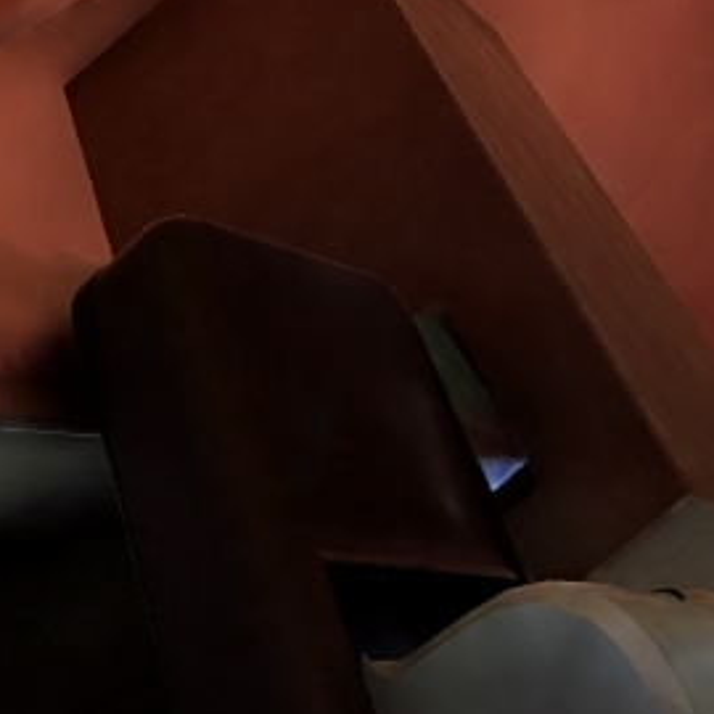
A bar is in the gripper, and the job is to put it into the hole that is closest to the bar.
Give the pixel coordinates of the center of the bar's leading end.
[446, 425]
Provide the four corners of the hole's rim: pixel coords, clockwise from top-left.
[313, 400], [439, 294], [538, 486], [394, 604]
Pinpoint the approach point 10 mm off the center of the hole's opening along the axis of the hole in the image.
[347, 412]
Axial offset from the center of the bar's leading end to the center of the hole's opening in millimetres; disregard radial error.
4 mm
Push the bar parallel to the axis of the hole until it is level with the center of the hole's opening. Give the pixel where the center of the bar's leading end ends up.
[470, 435]
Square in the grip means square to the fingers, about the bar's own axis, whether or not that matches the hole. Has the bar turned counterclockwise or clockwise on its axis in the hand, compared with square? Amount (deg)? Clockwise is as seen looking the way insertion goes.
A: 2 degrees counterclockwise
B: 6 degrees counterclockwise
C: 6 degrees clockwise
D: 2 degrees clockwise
B
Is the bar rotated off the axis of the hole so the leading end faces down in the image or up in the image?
up
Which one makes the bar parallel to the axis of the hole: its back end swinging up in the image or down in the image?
up
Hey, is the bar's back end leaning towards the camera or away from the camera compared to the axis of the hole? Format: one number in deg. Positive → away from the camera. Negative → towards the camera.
-3
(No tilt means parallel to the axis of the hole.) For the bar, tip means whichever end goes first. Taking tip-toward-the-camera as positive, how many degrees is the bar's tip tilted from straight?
-3 degrees
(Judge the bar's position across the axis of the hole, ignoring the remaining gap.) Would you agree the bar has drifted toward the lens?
Yes
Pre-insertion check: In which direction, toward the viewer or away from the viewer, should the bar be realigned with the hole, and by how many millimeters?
Away from the viewer, 5 mm
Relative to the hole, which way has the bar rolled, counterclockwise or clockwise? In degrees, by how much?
counterclockwise, 4 degrees
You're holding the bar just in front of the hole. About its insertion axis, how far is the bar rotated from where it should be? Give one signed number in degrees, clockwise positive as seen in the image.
-4°
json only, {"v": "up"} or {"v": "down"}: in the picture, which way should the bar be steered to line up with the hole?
{"v": "down"}
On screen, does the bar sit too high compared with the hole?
Yes
